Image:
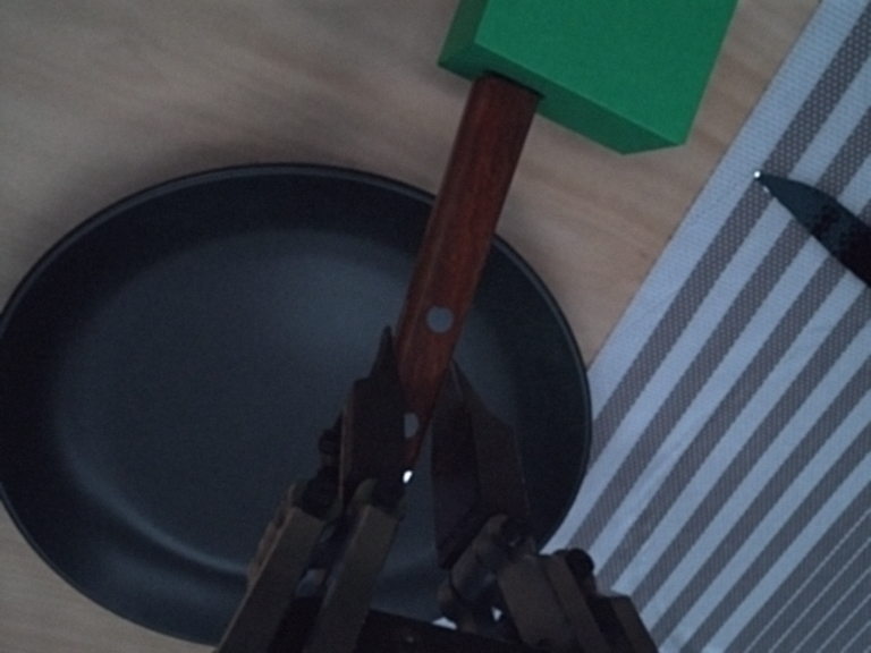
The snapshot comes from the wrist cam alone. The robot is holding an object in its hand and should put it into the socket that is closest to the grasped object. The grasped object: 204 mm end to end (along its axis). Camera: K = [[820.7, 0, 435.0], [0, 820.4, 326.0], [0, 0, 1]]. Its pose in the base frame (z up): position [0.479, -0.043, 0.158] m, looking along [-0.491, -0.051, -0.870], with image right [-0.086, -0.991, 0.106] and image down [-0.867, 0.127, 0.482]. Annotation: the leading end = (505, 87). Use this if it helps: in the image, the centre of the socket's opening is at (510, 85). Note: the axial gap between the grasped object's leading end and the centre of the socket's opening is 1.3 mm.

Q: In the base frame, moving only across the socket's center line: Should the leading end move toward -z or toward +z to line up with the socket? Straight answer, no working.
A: -z
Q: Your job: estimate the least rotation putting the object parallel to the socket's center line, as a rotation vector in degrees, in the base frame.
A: [-3, -5, -1]
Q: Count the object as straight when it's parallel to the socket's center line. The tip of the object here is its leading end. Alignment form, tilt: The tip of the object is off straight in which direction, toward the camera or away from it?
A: The tip is off straight by 5° away from the camera.
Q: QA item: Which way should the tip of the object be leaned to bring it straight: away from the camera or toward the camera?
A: The tip should be leaned 5° toward the camera.
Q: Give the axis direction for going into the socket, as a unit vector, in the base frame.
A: [0.78, -0.46, -0.42]
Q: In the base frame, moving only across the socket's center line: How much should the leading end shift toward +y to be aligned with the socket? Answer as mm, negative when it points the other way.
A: -0.9
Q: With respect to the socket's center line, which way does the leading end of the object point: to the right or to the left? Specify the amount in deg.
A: 2° left
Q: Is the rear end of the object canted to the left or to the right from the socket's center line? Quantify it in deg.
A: 2° right
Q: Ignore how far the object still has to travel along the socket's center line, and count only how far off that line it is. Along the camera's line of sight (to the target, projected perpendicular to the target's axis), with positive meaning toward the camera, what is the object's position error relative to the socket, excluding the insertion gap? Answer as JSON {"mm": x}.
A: {"mm": 1.8}
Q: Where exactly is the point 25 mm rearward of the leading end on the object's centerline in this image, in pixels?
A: (475, 179)
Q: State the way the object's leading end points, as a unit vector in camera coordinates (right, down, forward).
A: [0.30, -0.95, 0.09]
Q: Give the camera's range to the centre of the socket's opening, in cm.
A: 21.8 cm
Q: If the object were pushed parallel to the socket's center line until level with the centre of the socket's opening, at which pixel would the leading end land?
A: (507, 82)
